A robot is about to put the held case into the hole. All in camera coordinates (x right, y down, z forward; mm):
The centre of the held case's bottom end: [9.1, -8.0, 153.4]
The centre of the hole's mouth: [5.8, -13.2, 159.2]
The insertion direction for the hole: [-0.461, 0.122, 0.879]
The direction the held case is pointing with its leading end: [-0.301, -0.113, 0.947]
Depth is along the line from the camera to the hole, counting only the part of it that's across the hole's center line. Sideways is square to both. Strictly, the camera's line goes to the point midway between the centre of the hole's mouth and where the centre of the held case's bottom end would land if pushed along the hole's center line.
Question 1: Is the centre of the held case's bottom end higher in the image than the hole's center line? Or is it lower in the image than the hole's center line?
lower
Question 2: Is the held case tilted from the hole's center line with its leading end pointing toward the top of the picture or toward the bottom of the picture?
up
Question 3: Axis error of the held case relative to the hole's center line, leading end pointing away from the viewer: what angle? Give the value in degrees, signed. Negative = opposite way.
14
